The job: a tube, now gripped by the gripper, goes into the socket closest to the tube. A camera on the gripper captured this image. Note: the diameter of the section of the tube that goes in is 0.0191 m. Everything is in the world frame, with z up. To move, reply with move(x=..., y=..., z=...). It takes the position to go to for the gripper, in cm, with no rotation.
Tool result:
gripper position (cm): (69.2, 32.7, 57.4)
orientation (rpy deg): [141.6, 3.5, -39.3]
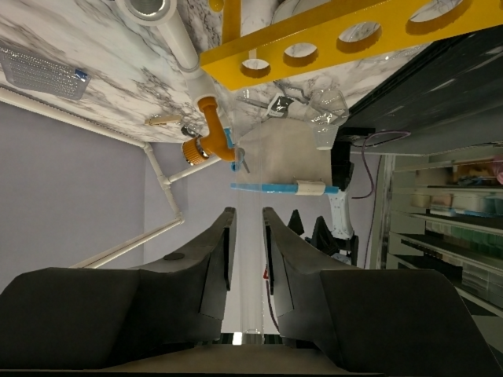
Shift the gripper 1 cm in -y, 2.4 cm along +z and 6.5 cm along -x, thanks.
move(x=62.7, y=31.7, z=59.8)

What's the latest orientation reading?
[141.6, 3.5, -39.3]
